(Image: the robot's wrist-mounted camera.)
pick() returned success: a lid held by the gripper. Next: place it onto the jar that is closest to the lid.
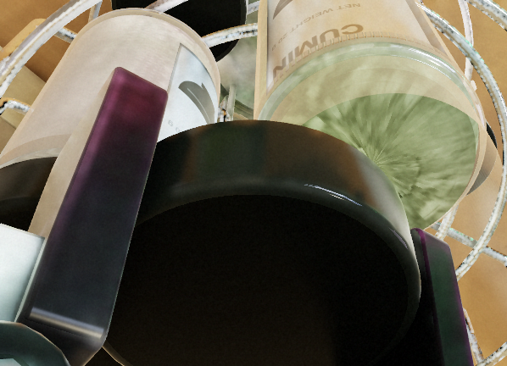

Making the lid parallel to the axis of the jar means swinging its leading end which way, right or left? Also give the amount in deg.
left, 0.5°
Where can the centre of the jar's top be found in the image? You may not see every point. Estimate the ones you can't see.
(372, 164)
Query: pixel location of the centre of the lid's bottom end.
(255, 245)
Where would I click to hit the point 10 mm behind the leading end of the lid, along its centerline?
(254, 298)
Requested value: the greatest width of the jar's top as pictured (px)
209 px
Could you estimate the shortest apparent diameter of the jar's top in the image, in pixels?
174 px
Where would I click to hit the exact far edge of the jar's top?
(376, 245)
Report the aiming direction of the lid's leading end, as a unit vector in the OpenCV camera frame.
[-0.07, -0.64, 0.77]
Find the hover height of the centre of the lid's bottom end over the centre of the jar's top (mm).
21 mm
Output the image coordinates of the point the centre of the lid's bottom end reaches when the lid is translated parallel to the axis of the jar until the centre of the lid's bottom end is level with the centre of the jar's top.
(258, 171)
